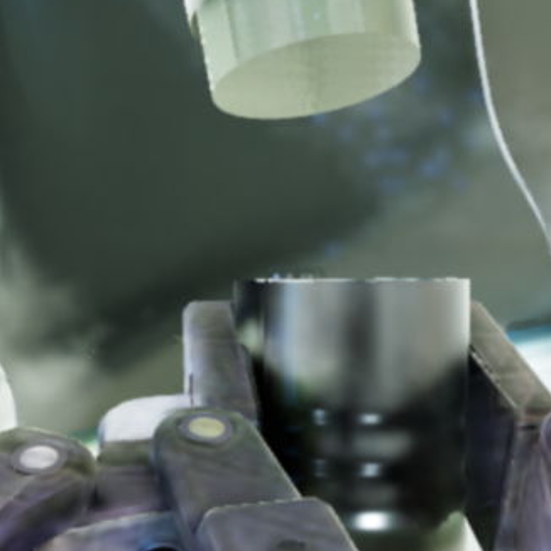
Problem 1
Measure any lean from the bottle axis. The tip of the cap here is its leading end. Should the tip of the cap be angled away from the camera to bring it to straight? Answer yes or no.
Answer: yes
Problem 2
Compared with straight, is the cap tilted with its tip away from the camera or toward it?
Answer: It's tilted with its tip toward the camera.
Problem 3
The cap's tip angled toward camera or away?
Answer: toward
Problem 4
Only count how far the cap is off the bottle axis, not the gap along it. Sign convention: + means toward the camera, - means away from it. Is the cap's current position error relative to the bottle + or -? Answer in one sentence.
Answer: The error is -.
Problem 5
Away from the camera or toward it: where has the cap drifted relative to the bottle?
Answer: Away from it
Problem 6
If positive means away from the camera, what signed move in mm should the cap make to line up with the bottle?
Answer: -8 mm
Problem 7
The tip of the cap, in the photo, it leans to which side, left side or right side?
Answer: right
